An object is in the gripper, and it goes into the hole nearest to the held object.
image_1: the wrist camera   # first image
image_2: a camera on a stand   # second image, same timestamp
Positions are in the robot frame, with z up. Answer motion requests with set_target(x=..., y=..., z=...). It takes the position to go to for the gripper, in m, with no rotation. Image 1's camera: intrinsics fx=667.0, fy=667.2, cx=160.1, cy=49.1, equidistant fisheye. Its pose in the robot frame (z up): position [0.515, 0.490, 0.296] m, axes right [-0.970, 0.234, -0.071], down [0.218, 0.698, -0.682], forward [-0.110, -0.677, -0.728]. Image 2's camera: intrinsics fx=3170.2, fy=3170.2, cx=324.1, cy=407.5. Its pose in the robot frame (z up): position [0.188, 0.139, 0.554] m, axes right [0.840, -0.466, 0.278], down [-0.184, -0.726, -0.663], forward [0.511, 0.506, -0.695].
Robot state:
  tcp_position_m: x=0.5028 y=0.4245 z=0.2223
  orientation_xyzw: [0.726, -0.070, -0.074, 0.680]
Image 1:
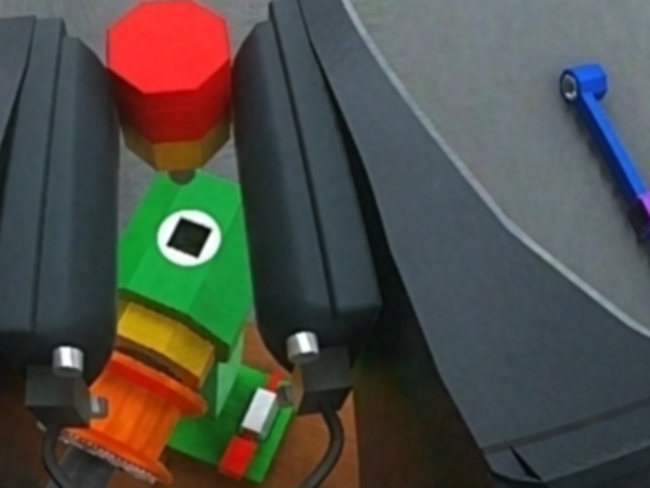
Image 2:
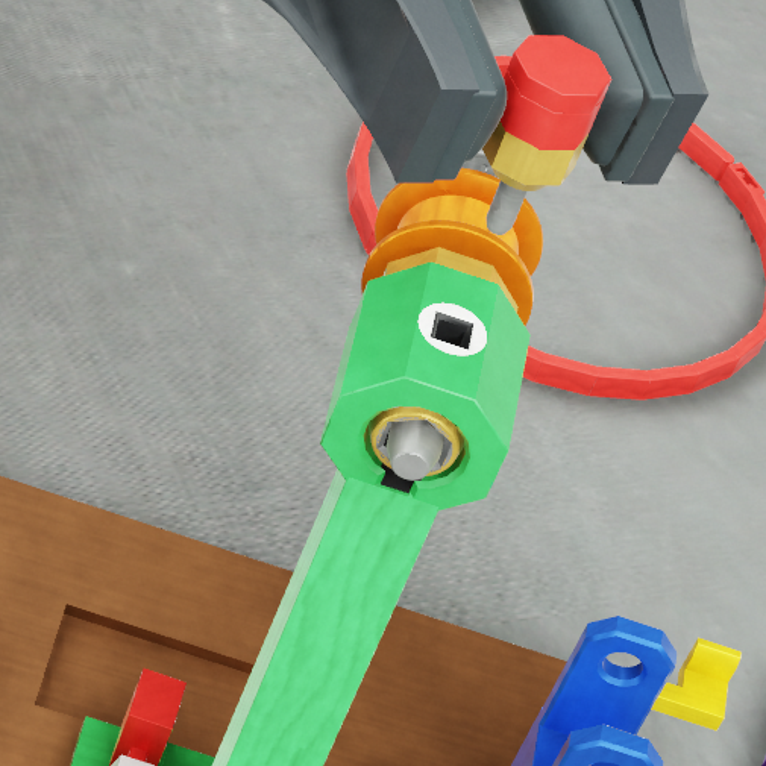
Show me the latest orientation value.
[0.726, -0.070, -0.074, 0.680]
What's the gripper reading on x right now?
0.5028
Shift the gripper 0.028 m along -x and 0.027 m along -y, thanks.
set_target(x=0.4748, y=0.3975, z=0.2223)
